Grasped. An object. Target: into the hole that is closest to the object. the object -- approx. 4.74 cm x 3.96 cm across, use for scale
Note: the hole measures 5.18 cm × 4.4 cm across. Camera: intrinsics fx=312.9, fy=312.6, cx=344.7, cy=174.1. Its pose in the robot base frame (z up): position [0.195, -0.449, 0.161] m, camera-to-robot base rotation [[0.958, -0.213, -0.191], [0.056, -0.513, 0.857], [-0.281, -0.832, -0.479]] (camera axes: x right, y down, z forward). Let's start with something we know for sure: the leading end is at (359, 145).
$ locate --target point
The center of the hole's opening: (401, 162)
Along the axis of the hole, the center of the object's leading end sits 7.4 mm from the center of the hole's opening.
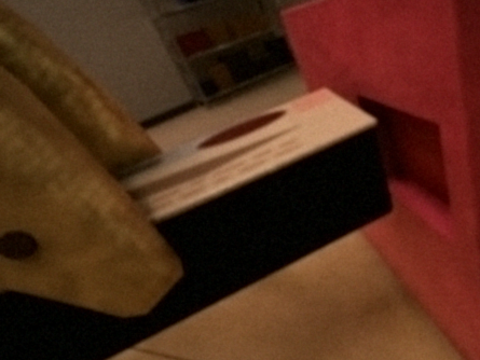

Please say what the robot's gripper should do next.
Roll the object 4° anticlockwise, as seen from its rear end. Move the object 12.9 mm toward the bottom of the picture and 14.3 mm nearer to the camera. Then slide it straight in.
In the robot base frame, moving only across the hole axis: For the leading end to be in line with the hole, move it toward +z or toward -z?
-z
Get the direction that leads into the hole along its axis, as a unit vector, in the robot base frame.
[0.89, 0.45, 0.00]
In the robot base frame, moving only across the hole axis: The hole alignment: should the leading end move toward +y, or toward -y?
-y
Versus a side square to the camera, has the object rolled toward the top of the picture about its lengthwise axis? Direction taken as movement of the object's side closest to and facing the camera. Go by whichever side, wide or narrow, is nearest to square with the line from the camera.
No
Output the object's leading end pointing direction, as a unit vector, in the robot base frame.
[0.90, 0.44, 0.01]
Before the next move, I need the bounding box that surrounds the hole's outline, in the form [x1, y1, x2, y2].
[356, 94, 456, 246]
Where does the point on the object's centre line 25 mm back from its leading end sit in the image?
(302, 171)
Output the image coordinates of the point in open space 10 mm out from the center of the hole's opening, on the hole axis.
(378, 174)
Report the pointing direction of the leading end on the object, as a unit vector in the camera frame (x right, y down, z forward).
[0.89, -0.42, 0.20]
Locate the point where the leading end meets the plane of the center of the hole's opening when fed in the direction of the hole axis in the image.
(375, 138)
